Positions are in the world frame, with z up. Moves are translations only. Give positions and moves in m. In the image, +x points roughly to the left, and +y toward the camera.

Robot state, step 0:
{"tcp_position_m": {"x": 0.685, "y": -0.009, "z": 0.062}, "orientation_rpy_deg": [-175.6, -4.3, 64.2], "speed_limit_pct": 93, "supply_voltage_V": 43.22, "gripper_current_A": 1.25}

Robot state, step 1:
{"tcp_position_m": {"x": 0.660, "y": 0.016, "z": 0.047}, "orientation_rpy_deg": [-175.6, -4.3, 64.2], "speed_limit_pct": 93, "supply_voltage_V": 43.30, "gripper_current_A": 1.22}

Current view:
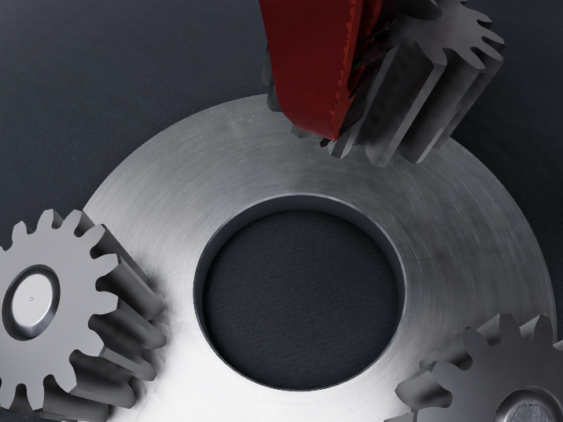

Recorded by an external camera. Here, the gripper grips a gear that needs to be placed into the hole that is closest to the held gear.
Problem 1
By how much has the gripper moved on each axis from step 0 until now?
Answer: {"x": -0.025, "y": 0.025, "z": -0.015}
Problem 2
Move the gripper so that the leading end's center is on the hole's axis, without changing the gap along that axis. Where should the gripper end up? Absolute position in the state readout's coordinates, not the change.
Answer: {"x": 0.670, "y": 0.049, "z": 0.047}
